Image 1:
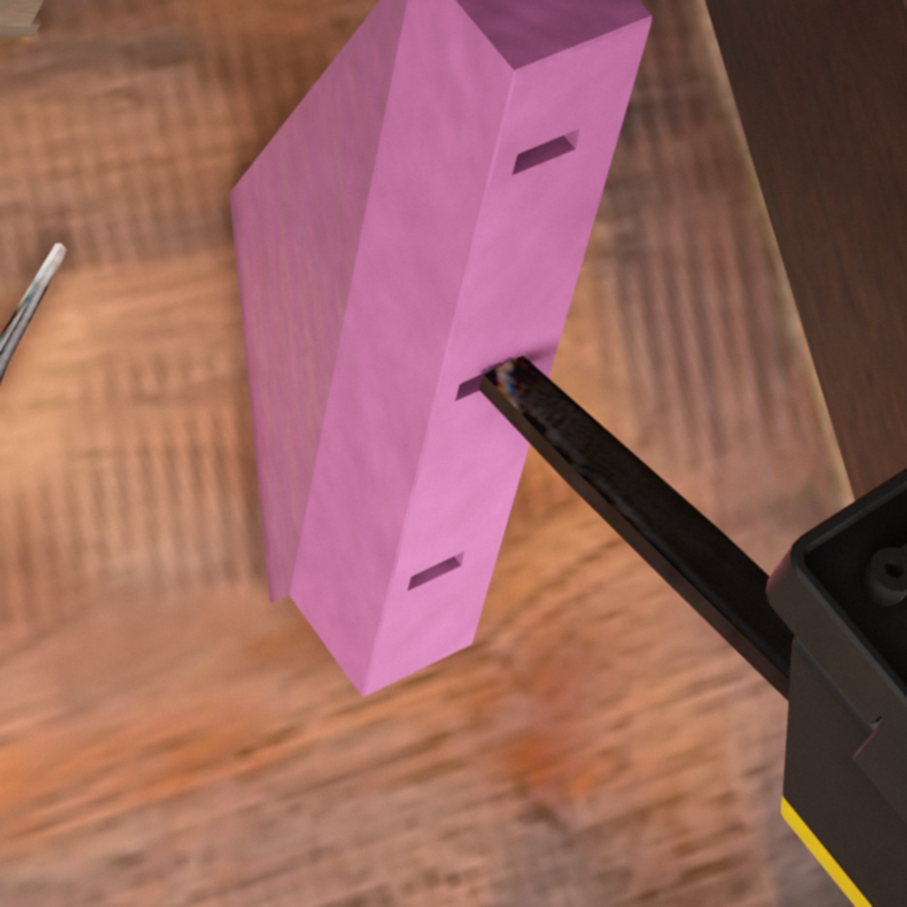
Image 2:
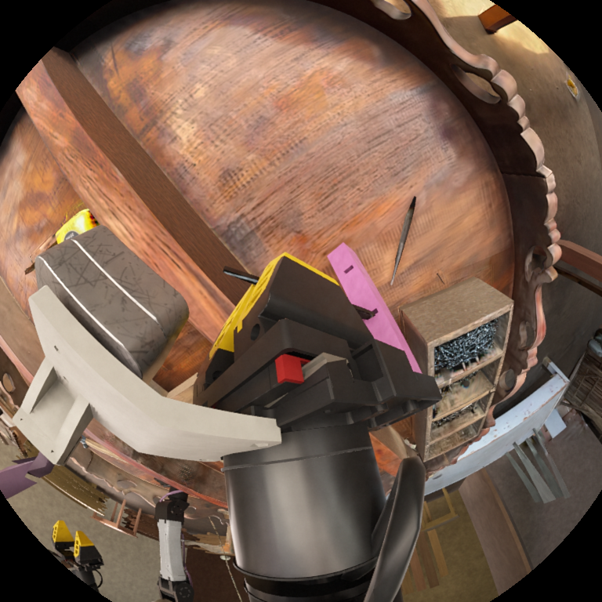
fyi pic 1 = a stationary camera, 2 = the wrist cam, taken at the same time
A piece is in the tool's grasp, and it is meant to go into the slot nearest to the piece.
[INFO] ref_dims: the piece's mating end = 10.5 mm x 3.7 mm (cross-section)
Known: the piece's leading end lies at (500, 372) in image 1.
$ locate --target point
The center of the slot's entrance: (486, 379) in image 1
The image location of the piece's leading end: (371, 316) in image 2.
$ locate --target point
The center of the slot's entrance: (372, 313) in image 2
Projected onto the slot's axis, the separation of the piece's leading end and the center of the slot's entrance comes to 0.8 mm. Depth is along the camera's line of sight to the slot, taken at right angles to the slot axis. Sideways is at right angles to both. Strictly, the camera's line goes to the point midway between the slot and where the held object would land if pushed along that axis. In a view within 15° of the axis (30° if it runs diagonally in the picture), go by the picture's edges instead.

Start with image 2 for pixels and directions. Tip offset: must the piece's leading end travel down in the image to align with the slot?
No
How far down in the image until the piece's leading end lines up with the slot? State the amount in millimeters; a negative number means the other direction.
-2.5
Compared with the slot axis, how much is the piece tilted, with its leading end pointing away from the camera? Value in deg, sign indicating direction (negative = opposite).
-2
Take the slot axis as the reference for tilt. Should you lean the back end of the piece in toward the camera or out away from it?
toward
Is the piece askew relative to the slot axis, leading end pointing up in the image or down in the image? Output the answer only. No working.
Up
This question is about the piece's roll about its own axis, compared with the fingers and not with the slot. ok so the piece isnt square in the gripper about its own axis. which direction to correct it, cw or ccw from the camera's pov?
ccw
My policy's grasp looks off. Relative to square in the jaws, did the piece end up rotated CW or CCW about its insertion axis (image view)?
CW
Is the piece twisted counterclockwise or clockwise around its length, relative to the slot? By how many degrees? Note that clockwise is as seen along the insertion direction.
8 degrees clockwise
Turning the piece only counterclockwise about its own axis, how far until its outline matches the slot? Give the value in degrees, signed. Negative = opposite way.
8
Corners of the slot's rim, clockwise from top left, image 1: (459, 383), (518, 357), (513, 375), (454, 402)
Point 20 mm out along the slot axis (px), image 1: (556, 469)
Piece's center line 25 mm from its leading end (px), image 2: (354, 311)
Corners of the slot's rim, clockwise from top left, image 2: (366, 314), (376, 307), (378, 312), (368, 319)
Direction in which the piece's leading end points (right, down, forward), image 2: [0.74, 0.20, 0.64]
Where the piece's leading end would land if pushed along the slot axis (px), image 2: (371, 316)
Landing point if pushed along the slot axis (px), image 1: (498, 368)
